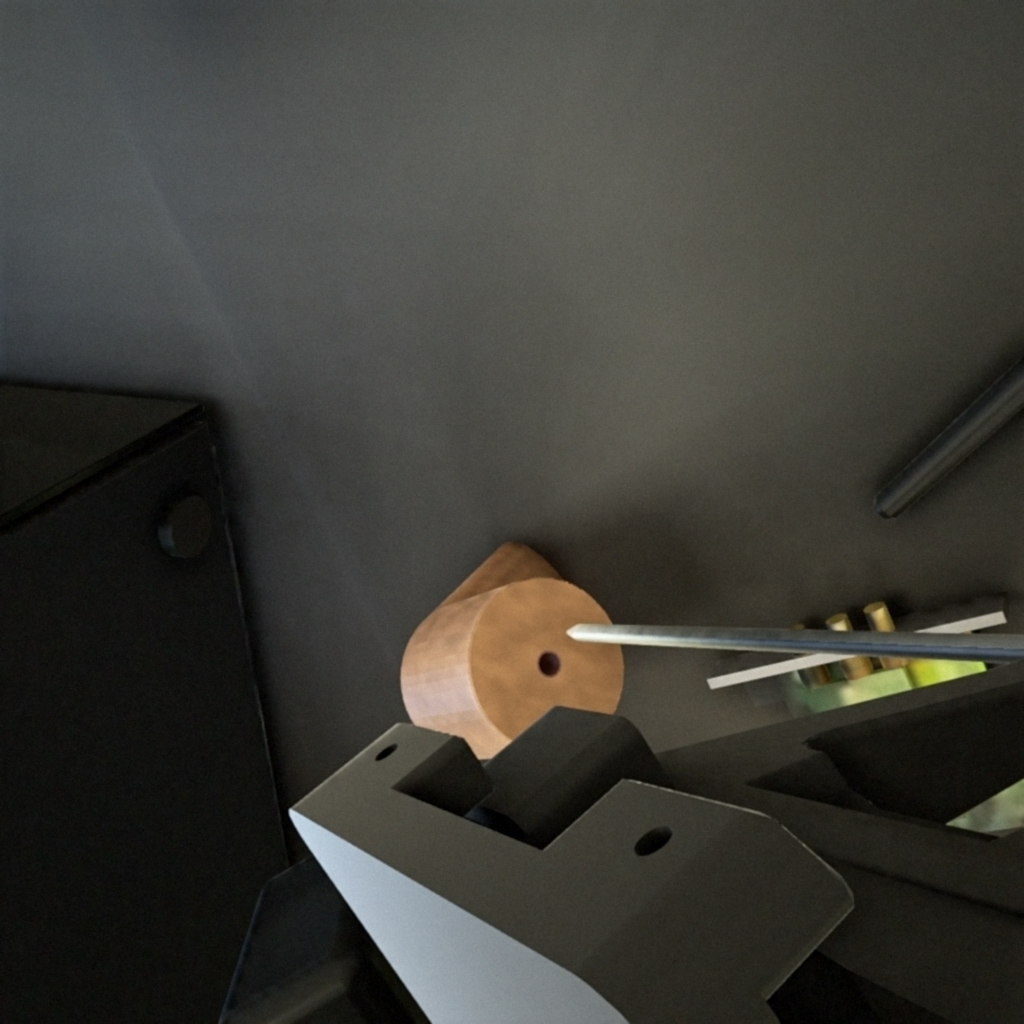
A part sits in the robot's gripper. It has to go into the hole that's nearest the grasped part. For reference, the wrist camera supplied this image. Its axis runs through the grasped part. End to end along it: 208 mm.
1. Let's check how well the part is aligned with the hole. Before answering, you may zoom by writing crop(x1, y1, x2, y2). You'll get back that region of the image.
crop(490, 540, 630, 680)
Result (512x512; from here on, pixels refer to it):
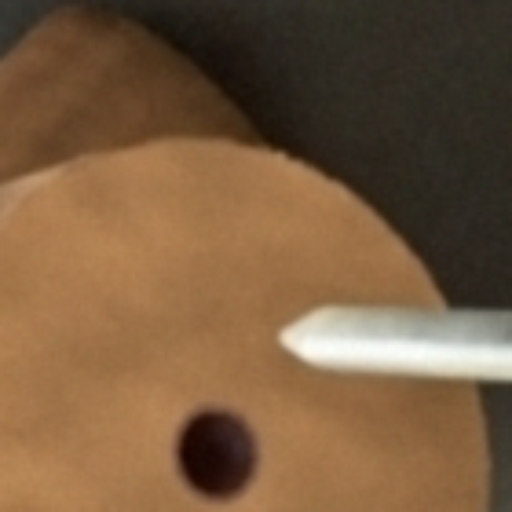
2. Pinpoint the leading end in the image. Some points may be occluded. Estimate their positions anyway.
(286, 337)
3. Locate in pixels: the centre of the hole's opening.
(216, 454)
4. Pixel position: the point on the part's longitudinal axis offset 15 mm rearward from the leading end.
(401, 342)
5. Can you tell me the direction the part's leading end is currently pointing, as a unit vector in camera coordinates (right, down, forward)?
[-0.43, 0.07, 0.90]
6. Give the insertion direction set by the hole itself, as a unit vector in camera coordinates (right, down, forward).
[-0.45, 0.21, 0.87]
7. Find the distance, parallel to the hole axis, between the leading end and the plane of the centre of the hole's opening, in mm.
13.4 mm
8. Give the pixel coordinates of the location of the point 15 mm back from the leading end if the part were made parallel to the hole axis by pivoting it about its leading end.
(404, 308)
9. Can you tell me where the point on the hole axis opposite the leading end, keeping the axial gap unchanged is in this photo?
(314, 434)
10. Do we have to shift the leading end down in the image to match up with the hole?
Yes
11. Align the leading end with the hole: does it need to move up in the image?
No
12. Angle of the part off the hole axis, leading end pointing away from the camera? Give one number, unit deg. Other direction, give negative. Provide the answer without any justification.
3
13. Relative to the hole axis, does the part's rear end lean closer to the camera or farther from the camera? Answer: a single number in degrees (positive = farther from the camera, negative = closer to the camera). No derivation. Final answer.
-3
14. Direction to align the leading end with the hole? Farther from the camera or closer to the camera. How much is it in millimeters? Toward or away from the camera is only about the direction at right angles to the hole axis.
0.5 mm farther
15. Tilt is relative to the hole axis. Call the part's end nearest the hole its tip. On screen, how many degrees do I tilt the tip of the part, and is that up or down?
8°, down
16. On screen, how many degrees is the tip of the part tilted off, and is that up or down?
8°, up
